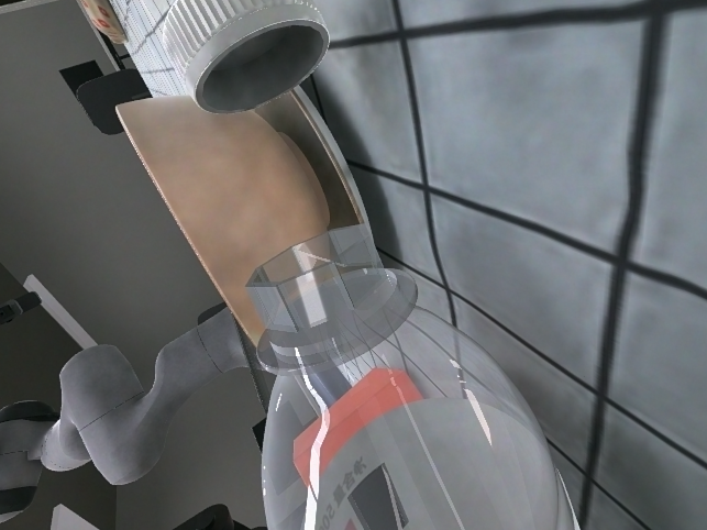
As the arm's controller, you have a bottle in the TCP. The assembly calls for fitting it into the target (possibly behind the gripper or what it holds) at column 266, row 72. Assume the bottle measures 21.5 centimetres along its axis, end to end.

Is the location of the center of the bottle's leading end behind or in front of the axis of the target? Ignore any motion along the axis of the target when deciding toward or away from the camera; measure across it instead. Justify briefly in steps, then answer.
Leading end at (309, 252), target at (266, 72)
Gap along the axis ≈ 34.7 mm
Pushed straight in, it lands at (212, 86)
Its miss has a component of 12.5 px toward the viewer
Scale that way ≈ 2.55 px/mm
Offset = 12.5 / 2.55 = 4.9 mm
Final answer: in front

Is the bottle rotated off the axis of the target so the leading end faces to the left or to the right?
right

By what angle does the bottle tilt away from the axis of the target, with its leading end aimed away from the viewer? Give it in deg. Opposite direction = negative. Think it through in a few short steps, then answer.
If it were straight, the bottle would be seen about 92° from end-on
It's seen about 104° from end-on
Its tail end leans 104 - 92 = 12° away from the viewer, so its leading end points toward the viewer
Final answer: -12
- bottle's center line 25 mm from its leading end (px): (360, 367)
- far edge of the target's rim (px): (275, 96)
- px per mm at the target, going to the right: 5.1
